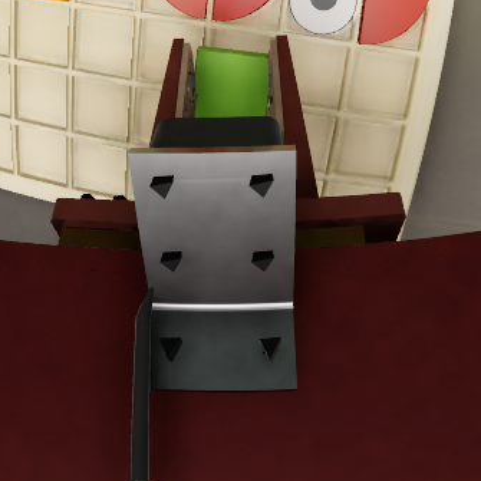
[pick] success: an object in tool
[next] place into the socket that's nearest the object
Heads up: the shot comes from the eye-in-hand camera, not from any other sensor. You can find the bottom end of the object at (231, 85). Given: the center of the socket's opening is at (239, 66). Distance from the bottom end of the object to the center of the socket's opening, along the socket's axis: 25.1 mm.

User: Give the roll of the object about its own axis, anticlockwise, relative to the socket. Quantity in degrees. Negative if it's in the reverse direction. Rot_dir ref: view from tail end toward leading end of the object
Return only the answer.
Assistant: 0
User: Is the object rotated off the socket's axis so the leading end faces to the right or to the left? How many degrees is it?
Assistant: 4° left
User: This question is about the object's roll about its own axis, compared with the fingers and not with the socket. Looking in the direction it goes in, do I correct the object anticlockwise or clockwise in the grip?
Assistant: anticlockwise
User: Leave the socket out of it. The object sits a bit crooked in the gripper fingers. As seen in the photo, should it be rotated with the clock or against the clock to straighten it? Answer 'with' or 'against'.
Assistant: against
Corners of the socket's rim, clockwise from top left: (209, 28), (276, 37), (267, 102), (202, 93)
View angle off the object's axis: 18°
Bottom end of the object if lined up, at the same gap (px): (231, 85)
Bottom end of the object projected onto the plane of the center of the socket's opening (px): (238, 66)
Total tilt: 5°
